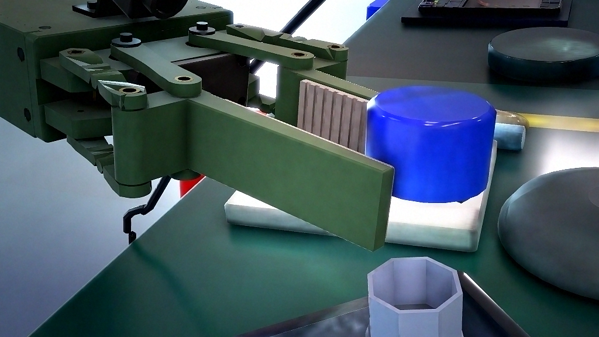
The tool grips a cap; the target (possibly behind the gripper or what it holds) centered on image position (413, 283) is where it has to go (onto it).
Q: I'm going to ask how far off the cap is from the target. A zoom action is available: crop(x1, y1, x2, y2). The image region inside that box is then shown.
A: crop(269, 7, 599, 337)
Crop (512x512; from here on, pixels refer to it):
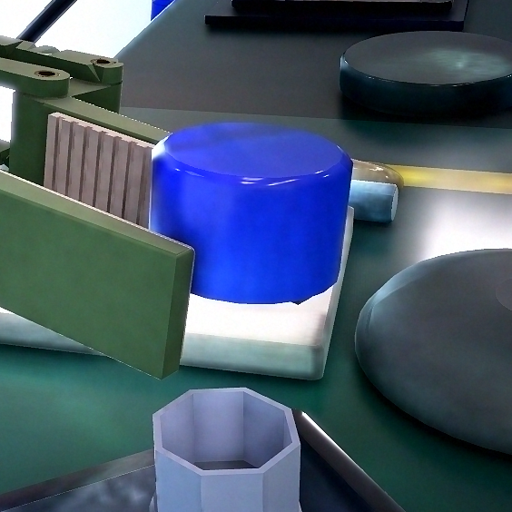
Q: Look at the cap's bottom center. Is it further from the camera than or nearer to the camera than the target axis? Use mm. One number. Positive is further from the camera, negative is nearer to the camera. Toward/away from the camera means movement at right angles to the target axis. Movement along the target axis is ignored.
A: 6
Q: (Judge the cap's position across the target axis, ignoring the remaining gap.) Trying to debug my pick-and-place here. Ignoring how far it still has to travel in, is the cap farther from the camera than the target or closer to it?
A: Farther
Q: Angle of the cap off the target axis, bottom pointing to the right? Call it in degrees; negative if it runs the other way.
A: -4
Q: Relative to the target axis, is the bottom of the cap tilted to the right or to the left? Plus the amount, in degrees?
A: Left, 4°
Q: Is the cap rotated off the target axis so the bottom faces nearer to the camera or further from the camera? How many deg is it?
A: Nearer, 4°
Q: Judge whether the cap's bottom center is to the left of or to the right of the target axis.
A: Right
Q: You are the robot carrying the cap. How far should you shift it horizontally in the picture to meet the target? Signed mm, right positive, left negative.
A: -4 mm
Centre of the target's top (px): [224, 428]
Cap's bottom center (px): [242, 262]
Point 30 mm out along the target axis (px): [222, 292]
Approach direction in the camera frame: [0.08, 0.89, 0.46]
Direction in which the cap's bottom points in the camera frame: [0.00, 0.92, 0.40]
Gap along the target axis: 33 mm
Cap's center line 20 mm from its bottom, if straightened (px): [242, 159]
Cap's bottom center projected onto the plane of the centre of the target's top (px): [242, 411]
